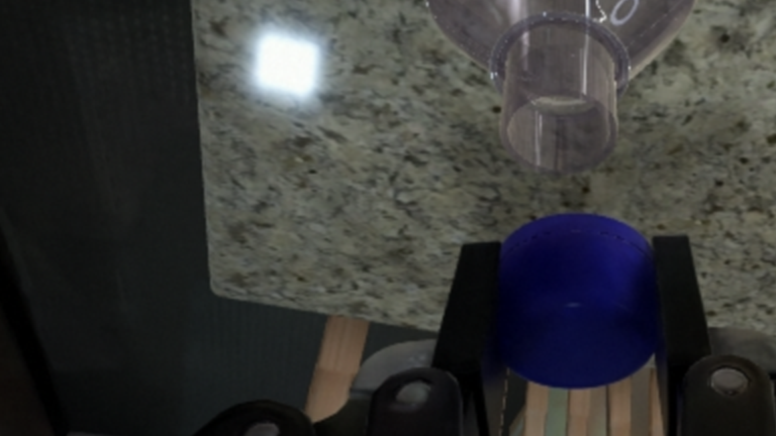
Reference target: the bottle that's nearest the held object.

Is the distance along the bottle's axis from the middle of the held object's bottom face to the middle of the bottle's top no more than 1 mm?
No
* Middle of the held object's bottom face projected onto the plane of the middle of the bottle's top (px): (576, 144)
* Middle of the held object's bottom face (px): (575, 264)
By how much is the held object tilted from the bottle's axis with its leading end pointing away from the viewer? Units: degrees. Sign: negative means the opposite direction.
1.4
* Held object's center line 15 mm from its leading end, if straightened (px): (575, 332)
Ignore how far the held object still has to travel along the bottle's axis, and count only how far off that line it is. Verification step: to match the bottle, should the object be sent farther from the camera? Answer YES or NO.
NO
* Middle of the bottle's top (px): (558, 134)
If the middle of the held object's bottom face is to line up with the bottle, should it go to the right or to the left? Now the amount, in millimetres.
Left, 4 mm
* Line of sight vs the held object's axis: 51.9 deg
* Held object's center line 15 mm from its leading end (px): (576, 331)
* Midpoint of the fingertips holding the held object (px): (576, 279)
